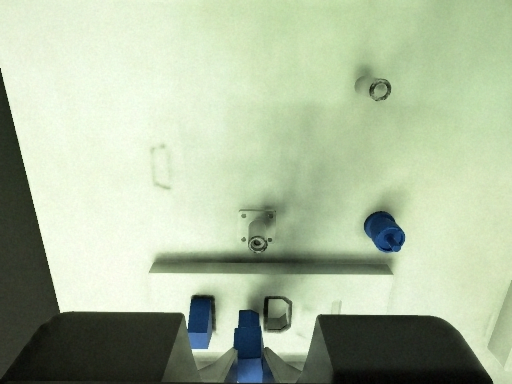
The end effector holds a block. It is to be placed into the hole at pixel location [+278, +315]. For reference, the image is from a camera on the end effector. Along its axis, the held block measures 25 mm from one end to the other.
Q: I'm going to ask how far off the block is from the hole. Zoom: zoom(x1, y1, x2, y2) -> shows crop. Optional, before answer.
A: zoom(190, 274, 300, 384)
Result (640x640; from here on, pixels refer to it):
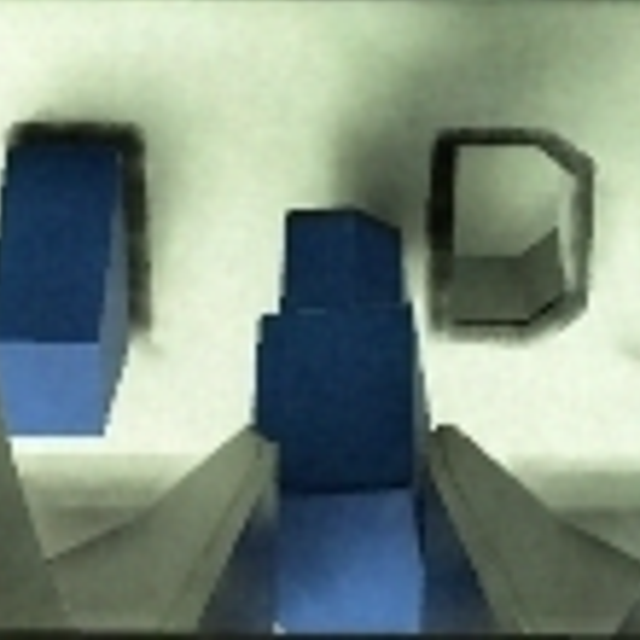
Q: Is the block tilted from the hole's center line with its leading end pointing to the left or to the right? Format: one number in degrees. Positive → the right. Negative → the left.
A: 2
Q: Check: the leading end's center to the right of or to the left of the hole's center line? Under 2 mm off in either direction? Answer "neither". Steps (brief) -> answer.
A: Leading end at (353, 280), hole at (512, 238)
Gap along the axis ≈ 4.8 mm
Pushed straight in, it lands at (353, 239)
Its miss has a component of 158.8 px to the left
Scale that way ≈ 11.73 px/mm
Offset = 158.8 / 11.73 = 13.5 mm
Answer: Left
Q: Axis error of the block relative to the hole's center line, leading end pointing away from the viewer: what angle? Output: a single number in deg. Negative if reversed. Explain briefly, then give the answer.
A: Leading end at (353, 280)
20 mm back along its center line: (349, 509)
If it were straight, that would be at (354, 478)
The difference has a component of 33.6 px away from the viewer
At about 10.07 px/mm, that's 33.6 / 10.07 = 3.3 mm
Its rear end leans asin(3.3 / 20) = 9° that way, so its leading end points toward the viewer
Answer: -9
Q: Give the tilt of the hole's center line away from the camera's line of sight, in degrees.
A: 42°
